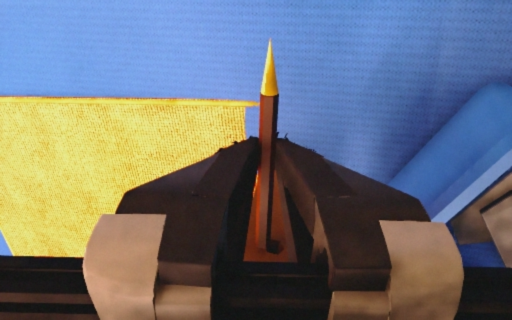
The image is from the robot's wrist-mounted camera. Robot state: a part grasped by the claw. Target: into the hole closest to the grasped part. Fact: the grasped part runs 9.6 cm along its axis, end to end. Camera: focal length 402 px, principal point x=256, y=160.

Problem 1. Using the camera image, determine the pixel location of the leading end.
x=262, y=244
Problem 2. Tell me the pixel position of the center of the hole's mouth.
x=273, y=246
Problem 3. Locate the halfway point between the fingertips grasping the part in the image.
x=267, y=148
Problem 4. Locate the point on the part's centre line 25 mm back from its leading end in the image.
x=264, y=202
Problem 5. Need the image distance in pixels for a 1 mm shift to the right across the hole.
2.1
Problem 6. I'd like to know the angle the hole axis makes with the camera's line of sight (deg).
46
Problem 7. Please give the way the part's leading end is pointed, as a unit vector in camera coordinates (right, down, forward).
[-0.03, 0.84, 0.54]
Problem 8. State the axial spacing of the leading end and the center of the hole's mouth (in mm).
2.1
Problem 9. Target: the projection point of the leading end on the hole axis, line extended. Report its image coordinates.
x=274, y=243
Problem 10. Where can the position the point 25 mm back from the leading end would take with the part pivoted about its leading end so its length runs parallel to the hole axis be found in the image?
x=273, y=203
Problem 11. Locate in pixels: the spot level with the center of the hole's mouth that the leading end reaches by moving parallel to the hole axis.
x=261, y=247
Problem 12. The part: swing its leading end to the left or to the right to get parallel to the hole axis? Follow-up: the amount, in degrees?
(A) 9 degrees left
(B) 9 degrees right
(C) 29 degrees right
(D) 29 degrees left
A
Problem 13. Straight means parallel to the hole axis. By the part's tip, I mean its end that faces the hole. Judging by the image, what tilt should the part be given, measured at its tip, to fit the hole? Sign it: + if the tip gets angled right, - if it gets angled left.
-9°
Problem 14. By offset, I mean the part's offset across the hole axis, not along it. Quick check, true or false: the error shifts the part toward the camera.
True
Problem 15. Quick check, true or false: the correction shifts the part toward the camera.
False
